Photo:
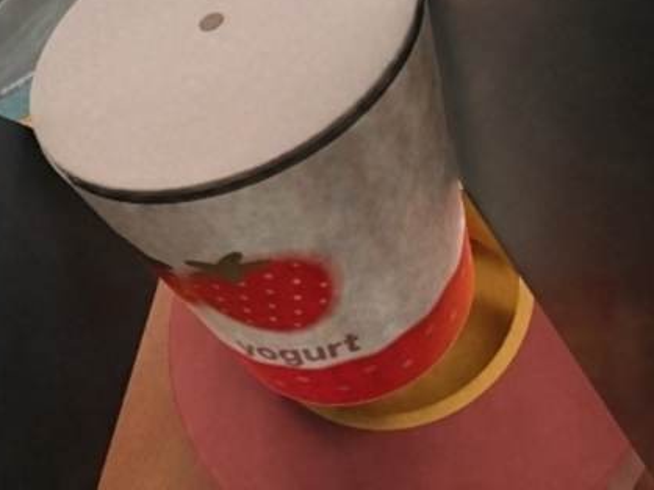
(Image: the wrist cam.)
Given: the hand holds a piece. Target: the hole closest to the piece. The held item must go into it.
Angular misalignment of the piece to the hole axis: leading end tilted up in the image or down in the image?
Down
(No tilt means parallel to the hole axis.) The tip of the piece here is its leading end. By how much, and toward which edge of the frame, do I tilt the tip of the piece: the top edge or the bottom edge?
2° toward the top edge
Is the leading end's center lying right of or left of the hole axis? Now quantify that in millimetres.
Left, 5.3 mm
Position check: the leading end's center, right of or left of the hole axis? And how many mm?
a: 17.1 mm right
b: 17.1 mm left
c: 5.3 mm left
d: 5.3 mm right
c
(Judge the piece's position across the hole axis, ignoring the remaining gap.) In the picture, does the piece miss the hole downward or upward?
It misses downward in the picture.
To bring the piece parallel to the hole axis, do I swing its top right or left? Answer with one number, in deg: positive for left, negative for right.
5
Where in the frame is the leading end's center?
(343, 281)
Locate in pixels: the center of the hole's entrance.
(383, 283)
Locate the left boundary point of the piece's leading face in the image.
(226, 297)
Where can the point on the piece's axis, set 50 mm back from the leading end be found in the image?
(247, 92)
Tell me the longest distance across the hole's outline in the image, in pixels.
259 px
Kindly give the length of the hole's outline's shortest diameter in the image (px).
231 px
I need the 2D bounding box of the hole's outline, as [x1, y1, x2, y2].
[266, 175, 519, 414]
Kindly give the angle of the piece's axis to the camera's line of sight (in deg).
31°
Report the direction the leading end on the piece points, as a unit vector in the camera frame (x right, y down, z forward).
[0.31, 0.57, 0.76]
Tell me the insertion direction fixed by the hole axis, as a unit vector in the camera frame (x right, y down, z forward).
[0.39, 0.52, 0.76]
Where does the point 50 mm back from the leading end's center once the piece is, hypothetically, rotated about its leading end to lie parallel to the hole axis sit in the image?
(212, 110)
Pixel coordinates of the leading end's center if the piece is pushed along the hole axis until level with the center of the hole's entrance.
(357, 298)
